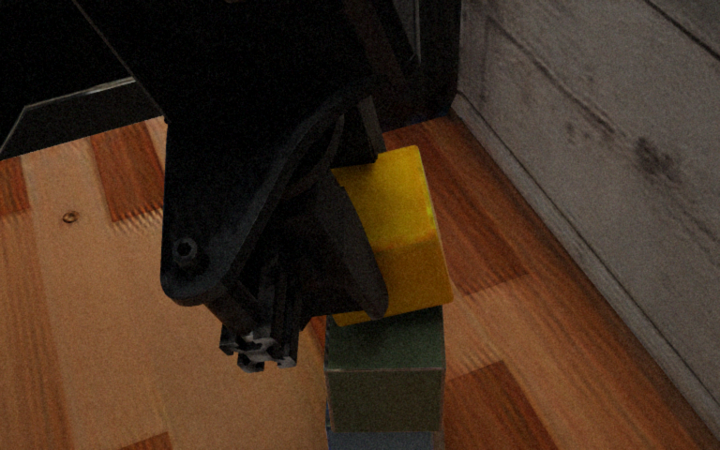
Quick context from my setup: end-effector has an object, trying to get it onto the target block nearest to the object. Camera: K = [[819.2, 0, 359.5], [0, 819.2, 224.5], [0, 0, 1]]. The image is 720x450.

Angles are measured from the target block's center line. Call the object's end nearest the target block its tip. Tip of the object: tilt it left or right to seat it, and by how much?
Left by 11°
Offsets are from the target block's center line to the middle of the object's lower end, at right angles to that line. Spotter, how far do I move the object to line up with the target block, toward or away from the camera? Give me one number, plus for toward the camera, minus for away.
+11.1 mm
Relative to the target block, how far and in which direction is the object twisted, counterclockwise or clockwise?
It's twisted 7° counterclockwise.
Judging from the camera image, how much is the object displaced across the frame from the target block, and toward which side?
1.5 mm toward the right
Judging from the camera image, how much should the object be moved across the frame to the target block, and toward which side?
1.5 mm toward the left
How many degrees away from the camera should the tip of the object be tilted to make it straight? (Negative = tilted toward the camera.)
-7°
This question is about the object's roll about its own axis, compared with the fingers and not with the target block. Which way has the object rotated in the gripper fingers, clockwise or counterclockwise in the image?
Counterclockwise
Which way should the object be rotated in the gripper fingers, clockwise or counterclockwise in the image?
Clockwise
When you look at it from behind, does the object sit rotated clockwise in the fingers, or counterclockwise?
counterclockwise
